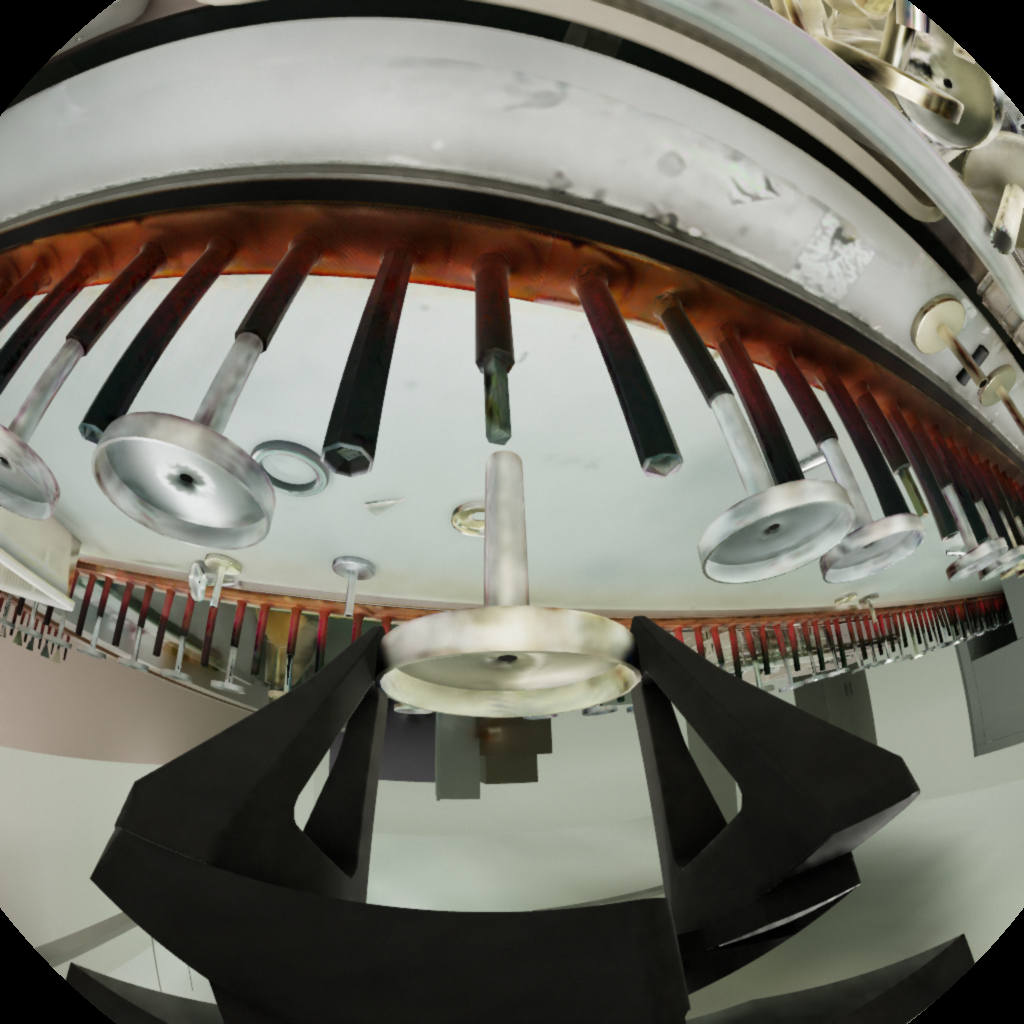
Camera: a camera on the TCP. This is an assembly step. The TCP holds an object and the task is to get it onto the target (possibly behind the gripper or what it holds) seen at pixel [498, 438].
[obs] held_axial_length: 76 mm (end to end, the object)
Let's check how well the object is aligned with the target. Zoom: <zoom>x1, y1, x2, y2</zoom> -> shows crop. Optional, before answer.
<zoom>460, 400, 600, 540</zoom>
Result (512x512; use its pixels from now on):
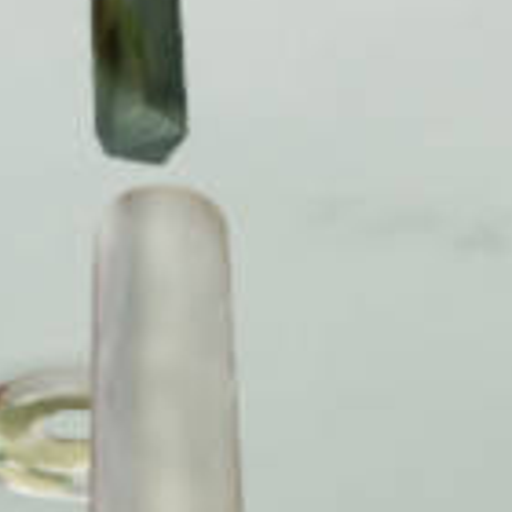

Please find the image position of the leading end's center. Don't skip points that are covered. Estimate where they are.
(160,232)

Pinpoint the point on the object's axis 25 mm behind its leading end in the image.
(164,454)

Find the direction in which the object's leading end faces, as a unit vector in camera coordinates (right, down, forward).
[-0.02, -0.80, 0.60]

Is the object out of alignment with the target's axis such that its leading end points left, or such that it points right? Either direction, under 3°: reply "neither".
neither

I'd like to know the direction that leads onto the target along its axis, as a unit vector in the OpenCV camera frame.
[-0.03, -0.86, 0.51]

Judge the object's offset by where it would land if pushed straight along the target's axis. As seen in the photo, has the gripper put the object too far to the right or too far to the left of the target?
It has put it too far to the right.

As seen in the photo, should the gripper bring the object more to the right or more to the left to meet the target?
It should bring it more to the left.

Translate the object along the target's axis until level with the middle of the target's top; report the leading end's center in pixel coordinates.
(158,147)

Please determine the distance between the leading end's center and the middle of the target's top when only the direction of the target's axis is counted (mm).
10 mm

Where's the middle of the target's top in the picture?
(141,141)

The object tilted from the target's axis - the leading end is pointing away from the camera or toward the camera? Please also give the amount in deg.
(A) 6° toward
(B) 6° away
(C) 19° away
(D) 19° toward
B

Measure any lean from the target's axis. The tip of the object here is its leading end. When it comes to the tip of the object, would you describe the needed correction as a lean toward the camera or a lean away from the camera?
Toward

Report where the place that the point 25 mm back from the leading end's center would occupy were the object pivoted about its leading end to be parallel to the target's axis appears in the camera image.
(165,471)
